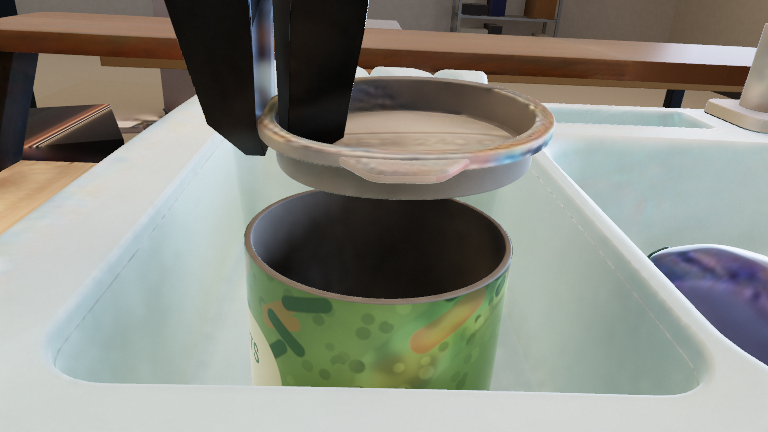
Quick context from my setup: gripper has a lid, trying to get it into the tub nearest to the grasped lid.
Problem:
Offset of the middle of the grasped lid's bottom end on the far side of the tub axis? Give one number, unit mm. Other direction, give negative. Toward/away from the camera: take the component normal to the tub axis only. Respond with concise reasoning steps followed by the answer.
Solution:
Bottom at (403, 150), tub at (379, 230)
Gap along the axis ≈ 19.0 mm
Pushed straight in, it lands at (398, 225)
Its miss has a component of 5.9 px further from the camera
Scale that way ≈ 1.78 px/mm
Offset = 5.9 / 1.78 = 3.3 mm
Answer: 3.3
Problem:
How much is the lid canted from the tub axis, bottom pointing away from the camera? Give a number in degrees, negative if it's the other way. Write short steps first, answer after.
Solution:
Bottom at (403, 150)
10 mm back along its center line: (404, 107)
If it were straight, that would be at (406, 107)
The difference has a component of 0.5 px nearer to the camera
At about 1.03 px/mm, that's 0.5 / 1.03 = 0.5 mm
Its top leans asin(0.5 / 10) = 3° that way, so its bottom points further from the camera
Answer: 3
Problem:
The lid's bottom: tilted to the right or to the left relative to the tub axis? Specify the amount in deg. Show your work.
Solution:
Bottom at (403, 150)
10 mm back along its center line: (404, 107)
If it were straight, that would be at (406, 107)
The difference has a component of 1.8 px to the left
At about 4.54 px/mm, that's 1.8 / 4.54 = 0.4 mm
Its top leans asin(0.4 / 10) = 2° that way, so its bottom points to the right
Answer: right, 2°
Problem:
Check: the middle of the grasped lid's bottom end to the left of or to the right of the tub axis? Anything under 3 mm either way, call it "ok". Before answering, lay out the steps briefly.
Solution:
Bottom at (403, 150), tub at (379, 230)
Gap along the axis ≈ 19.0 mm
Pushed straight in, it lands at (398, 225)
Its miss has a component of 18.9 px to the right
Scale that way ≈ 4.18 px/mm
Offset = 18.9 / 4.18 = 4.5 mm
Answer: right
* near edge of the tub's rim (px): (372, 298)
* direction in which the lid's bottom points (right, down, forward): [-0.01, 0.89, 0.45]
